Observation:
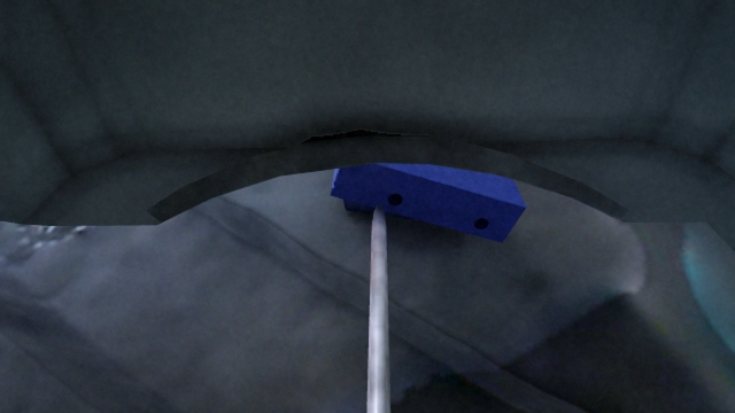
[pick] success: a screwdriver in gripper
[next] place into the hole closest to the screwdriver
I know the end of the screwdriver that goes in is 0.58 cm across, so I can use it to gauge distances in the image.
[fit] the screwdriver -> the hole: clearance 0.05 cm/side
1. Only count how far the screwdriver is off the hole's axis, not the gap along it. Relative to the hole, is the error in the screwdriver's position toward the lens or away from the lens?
Toward the lens

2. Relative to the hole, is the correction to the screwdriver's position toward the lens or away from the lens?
Away from the lens

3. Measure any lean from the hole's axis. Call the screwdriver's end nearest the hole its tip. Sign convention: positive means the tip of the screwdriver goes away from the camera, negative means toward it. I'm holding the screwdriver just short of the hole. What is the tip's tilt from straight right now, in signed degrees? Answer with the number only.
4

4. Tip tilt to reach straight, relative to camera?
4° toward the camera.

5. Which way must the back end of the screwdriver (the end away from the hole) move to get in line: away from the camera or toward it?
Away from the camera

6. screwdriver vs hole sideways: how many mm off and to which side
7.1 mm, left
